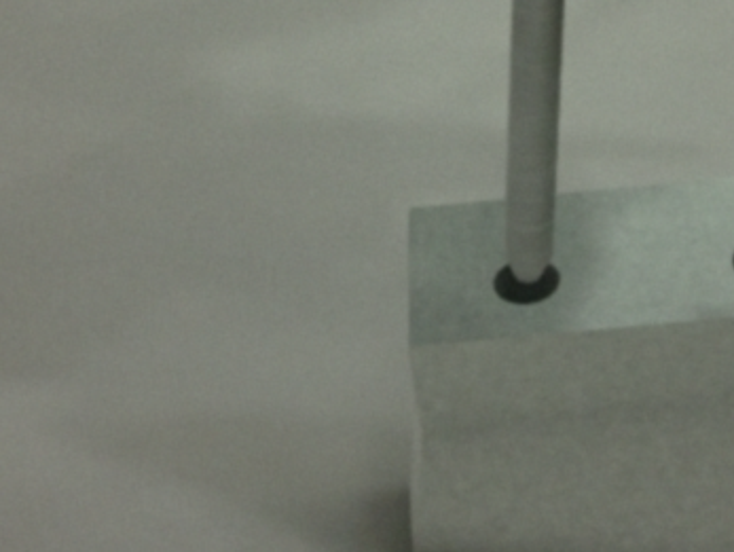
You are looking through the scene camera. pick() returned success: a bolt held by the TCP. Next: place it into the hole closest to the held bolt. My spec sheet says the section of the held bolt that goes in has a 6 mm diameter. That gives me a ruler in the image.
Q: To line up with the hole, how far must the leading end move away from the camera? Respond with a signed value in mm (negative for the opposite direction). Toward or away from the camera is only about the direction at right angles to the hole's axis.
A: 5
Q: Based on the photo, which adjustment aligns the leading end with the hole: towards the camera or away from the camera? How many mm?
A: Away, 5 mm
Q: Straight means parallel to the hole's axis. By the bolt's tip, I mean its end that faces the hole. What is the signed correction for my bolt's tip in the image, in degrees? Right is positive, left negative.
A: 7.7°
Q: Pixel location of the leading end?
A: (527, 275)
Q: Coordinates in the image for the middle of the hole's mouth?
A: (526, 281)
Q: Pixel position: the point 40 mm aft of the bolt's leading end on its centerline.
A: (537, 17)
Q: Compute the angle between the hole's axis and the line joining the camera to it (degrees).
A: 47.5 degrees
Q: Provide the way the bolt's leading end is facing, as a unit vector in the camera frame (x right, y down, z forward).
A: [-0.03, 0.75, 0.66]
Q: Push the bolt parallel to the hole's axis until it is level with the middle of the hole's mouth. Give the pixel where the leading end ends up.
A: (532, 309)
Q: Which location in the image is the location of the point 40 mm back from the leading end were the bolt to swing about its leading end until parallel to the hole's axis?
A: (489, 18)
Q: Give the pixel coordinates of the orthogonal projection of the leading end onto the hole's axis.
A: (521, 247)
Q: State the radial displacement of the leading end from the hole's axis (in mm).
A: 5 mm
